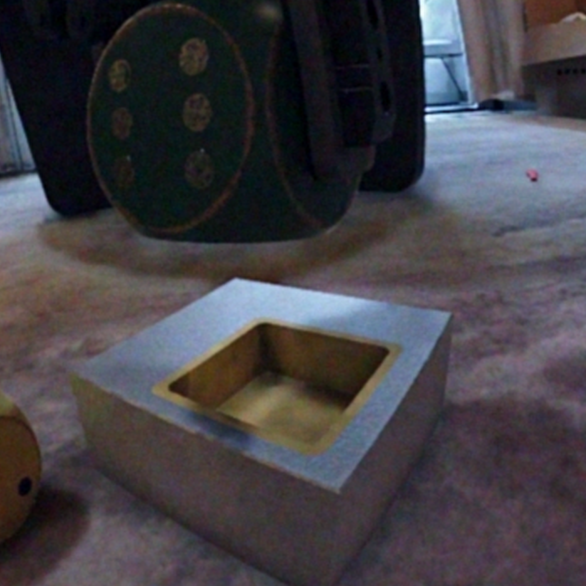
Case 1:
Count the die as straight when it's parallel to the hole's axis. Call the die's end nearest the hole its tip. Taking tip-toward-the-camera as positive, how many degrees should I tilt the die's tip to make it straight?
-8 degrees
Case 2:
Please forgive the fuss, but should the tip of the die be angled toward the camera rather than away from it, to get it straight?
No
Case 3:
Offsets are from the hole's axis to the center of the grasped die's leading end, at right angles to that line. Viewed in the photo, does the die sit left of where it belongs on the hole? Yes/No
Yes
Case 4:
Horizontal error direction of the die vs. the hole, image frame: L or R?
L
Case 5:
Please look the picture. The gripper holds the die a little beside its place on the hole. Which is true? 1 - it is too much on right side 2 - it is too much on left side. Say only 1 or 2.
2
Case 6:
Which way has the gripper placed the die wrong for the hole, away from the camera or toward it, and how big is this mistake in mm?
Toward the camera, 14.0 mm.
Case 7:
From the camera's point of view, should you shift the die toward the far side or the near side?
The far side
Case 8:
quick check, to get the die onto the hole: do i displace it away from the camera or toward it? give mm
away from the camera, 14.0 mm
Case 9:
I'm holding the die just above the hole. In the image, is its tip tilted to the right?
No
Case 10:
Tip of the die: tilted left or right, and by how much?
Left by 6°
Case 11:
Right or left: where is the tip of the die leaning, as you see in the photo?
left
